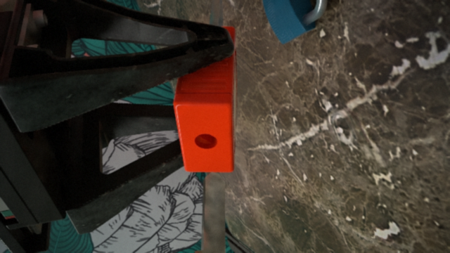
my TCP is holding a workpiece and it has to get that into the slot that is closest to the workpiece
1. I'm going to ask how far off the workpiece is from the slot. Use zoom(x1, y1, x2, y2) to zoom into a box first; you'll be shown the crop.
zoom(140, 73, 320, 253)
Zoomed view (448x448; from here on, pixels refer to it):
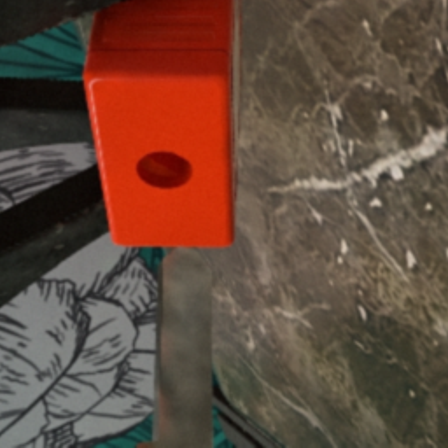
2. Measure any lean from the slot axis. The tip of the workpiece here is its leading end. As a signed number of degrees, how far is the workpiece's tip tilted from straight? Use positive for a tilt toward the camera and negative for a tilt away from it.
+2°
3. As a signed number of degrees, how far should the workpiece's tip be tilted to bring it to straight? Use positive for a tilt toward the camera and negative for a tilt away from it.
-2°
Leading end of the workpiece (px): (185, 250)
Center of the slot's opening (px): (164, 170)
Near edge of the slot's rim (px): (165, 151)
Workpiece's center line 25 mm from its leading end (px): (182, 419)
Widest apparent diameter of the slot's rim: 57 px
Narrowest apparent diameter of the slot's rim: 37 px
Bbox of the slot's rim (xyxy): [136, 151, 192, 188]
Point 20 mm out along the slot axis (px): (153, 282)
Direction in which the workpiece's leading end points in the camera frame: [0.00, -0.75, 0.66]
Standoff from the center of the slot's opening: 1.45 cm
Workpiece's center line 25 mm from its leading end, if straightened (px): (172, 416)
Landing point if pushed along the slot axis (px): (190, 171)
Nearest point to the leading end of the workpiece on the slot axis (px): (156, 249)
